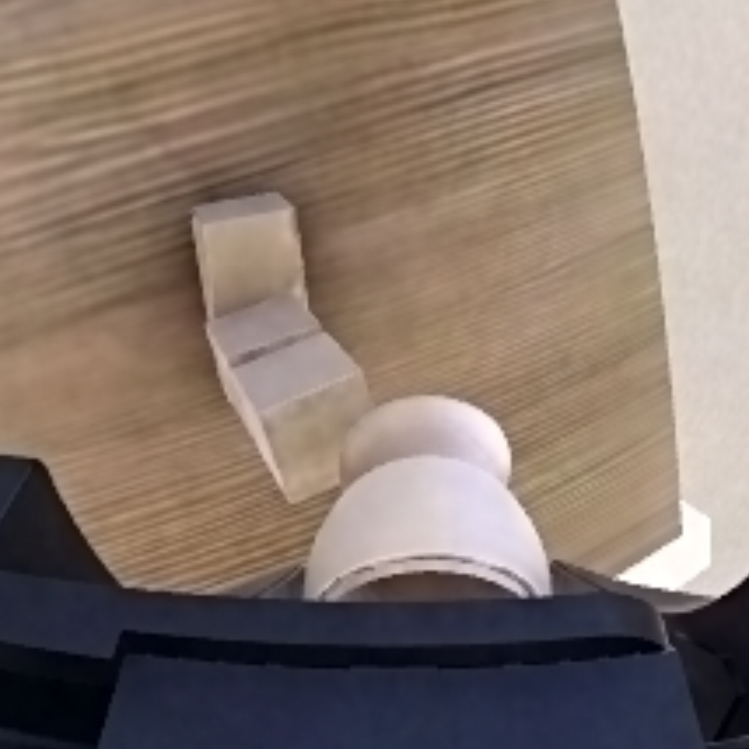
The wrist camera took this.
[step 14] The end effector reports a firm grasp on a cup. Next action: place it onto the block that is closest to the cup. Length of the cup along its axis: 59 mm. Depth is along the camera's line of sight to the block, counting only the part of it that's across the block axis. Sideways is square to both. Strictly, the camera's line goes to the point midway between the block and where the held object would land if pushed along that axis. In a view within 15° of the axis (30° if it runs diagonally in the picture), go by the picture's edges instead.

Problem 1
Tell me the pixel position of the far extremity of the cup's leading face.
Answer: [464, 521]

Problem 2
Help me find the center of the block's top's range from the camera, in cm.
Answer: 21.2 cm

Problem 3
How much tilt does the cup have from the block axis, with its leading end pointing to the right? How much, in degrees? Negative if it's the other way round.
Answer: 24

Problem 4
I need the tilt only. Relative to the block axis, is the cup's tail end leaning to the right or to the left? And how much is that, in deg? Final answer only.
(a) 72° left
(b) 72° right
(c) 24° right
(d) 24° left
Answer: d

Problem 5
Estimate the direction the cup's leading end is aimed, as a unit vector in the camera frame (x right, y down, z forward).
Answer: [0.02, -0.26, 0.97]

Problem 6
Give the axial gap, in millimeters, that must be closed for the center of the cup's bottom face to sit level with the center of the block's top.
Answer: 20.9 mm

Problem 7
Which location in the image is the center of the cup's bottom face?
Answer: [424, 465]

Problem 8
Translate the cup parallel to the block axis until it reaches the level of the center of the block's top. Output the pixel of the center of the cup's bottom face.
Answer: [389, 428]

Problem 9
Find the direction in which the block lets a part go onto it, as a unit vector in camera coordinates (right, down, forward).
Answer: [-0.41, -0.16, 0.90]

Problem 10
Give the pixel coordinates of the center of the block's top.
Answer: [327, 441]

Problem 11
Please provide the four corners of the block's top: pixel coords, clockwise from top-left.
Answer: [256, 416], [364, 370], [391, 462], [291, 507]

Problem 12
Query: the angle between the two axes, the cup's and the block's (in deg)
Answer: 26°
